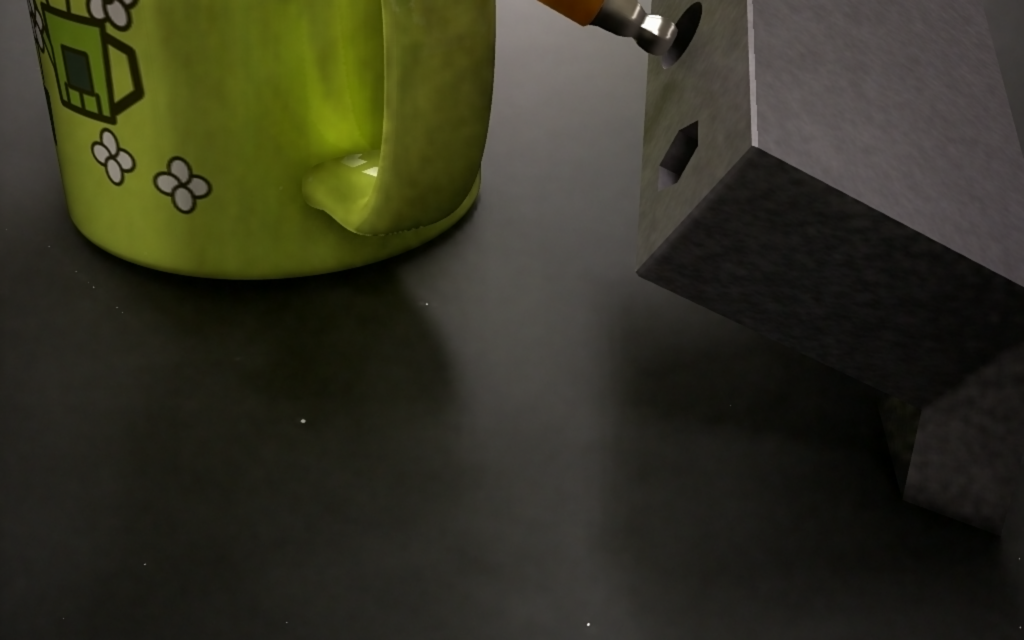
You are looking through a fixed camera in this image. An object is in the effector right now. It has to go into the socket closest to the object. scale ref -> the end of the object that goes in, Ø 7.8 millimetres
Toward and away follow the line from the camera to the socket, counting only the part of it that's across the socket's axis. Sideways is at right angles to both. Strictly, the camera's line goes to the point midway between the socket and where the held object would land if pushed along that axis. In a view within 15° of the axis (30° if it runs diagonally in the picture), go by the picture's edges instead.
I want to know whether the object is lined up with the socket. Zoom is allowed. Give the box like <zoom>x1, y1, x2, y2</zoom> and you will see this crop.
<zoom>600, 0, 760, 160</zoom>
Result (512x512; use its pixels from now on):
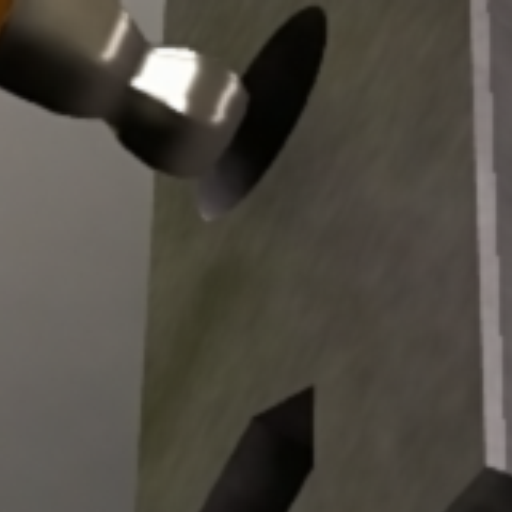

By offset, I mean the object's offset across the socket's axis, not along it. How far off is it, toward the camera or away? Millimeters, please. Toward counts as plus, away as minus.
+5.0 mm

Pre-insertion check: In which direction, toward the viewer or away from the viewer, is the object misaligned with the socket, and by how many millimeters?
Toward the viewer, 5.0 mm

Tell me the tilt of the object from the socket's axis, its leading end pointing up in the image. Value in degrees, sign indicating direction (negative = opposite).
-1.3

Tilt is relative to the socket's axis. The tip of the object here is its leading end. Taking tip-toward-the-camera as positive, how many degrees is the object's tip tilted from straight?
5.4 degrees

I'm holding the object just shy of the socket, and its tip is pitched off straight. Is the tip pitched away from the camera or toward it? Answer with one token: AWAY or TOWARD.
TOWARD

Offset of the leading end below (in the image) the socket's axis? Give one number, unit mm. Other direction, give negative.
1.6

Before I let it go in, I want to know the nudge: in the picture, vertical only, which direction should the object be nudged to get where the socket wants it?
Up

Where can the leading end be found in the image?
[224, 136]

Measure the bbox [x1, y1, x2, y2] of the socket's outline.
[196, 6, 327, 219]

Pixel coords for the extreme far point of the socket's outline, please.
[230, 97]

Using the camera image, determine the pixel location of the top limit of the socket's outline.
[319, 5]

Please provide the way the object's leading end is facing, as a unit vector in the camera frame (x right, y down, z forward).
[0.87, 0.44, 0.20]

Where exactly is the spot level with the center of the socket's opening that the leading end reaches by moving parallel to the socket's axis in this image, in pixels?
[273, 163]

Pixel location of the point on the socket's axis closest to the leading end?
[213, 86]

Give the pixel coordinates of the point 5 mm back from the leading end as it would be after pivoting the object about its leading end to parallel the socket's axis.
[123, 82]
